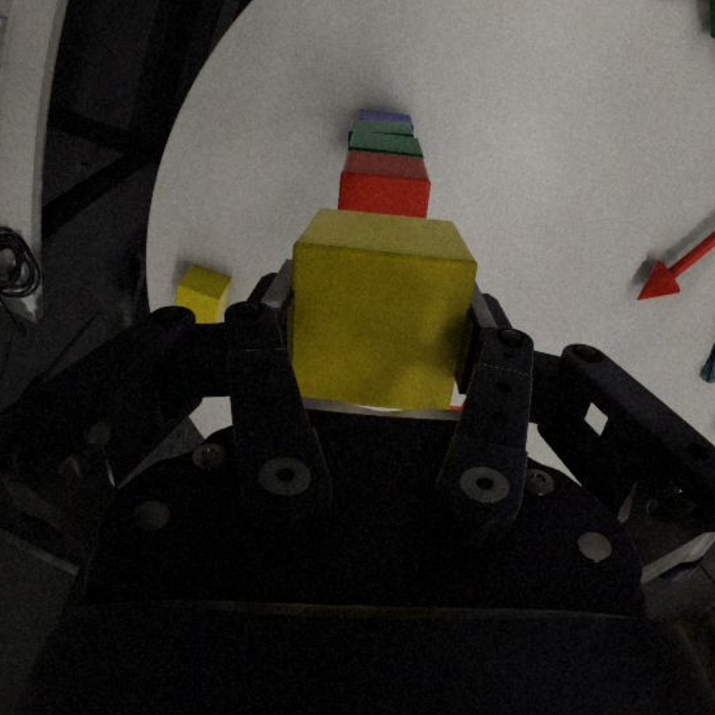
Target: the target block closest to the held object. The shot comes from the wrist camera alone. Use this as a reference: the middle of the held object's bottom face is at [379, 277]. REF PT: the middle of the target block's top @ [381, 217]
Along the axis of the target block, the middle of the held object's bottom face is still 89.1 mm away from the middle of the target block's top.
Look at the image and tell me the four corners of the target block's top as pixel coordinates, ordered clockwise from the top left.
[340, 172], [431, 181], [419, 260], [334, 252]
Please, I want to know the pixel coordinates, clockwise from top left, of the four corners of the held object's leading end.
[317, 206], [454, 220], [435, 341], [309, 330]
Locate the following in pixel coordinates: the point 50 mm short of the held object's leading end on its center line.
[378, 340]
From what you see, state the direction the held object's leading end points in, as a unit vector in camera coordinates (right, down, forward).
[0.00, -0.28, 0.96]
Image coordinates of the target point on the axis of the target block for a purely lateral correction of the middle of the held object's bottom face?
[380, 307]
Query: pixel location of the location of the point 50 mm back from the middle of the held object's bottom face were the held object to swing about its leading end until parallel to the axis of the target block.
[377, 366]
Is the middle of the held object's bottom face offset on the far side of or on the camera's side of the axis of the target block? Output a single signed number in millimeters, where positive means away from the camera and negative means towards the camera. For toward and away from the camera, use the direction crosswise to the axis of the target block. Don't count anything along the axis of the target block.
-13.6
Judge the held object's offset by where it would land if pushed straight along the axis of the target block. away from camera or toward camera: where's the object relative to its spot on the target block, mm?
toward camera, 13.6 mm
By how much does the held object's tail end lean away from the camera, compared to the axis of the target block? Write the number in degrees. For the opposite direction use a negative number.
-10
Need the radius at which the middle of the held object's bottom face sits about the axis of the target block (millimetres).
13.6 mm
